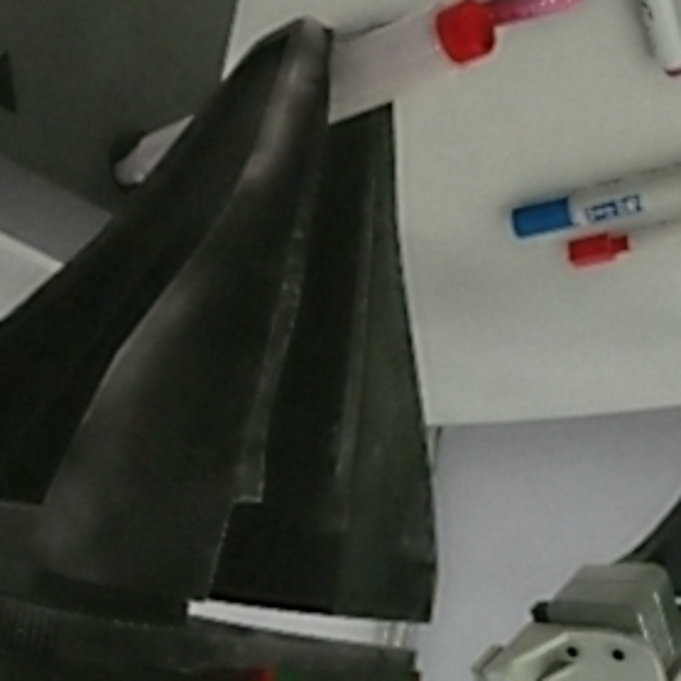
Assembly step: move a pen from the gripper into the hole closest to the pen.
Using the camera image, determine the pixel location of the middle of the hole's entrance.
(139, 165)
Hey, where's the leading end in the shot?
(121, 174)
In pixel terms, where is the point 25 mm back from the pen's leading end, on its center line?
(198, 143)
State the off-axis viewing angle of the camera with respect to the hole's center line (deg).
40
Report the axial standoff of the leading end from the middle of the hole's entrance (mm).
1.0
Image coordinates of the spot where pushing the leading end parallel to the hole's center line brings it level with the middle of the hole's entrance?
(118, 175)
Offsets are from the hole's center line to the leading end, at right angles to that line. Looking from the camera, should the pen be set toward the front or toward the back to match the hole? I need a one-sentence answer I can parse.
It should be set toward the back.
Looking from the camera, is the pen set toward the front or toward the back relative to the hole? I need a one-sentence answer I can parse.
It is set toward the front.
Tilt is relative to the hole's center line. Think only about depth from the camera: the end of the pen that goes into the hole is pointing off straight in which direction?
Away from the camera
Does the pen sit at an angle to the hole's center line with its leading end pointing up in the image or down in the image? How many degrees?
1° down
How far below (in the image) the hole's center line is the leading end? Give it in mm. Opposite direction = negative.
+0.4
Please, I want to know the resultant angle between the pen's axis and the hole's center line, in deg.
4
